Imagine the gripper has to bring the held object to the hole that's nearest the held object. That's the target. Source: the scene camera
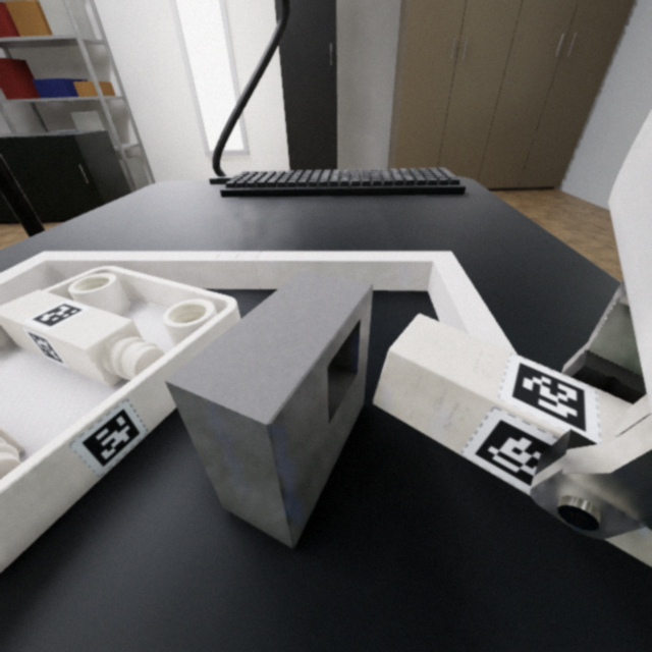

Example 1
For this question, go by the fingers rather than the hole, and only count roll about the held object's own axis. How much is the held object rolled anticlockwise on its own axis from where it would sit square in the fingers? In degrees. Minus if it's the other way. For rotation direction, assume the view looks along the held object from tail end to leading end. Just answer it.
-2.9
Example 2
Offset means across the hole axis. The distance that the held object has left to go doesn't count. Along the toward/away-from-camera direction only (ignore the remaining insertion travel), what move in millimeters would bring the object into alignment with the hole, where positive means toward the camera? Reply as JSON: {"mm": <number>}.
{"mm": 9}
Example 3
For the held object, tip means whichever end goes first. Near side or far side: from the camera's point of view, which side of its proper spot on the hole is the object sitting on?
Far side
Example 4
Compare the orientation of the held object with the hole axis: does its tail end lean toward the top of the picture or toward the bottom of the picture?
Down
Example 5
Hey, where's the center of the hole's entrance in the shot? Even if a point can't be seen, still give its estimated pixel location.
(344, 370)
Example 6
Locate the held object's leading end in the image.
(395, 357)
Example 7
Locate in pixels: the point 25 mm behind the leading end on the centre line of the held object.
(455, 387)
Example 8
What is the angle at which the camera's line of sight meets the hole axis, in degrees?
74.4
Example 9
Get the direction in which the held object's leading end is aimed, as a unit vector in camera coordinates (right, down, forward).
[-0.82, -0.41, 0.40]
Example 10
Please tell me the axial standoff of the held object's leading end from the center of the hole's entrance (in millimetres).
16
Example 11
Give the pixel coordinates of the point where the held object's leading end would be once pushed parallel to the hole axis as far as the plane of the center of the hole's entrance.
(357, 346)
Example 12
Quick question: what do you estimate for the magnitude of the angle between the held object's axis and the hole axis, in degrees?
11.2
